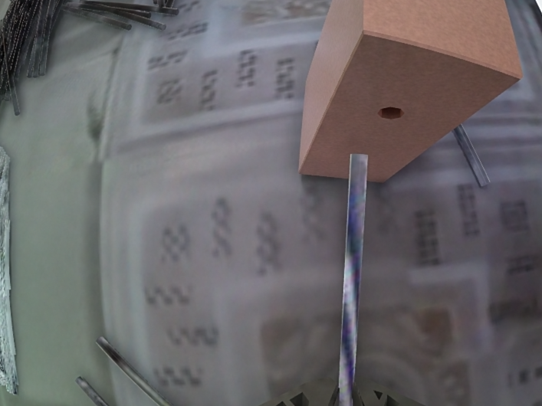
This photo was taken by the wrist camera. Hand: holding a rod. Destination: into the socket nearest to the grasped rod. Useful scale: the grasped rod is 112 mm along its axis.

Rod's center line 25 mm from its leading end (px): x=354, y=244
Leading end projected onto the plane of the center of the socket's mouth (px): x=359, y=121
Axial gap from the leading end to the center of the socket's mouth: 10 mm
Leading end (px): x=359, y=154

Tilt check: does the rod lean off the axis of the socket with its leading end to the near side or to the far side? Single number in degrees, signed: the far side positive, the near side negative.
-17

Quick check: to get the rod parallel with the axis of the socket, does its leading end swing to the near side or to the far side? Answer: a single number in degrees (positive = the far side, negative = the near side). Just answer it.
17

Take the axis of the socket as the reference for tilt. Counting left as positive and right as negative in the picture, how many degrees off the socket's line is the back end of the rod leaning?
2°

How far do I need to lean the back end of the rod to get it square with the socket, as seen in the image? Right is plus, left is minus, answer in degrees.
2°
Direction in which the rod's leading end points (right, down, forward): [0.05, -0.99, -0.15]
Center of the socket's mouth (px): x=390, y=113

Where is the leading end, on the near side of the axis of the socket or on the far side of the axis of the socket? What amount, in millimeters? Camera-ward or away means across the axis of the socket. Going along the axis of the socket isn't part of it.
6 mm to the far side

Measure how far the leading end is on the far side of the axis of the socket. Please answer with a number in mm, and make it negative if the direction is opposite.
6
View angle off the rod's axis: 86°
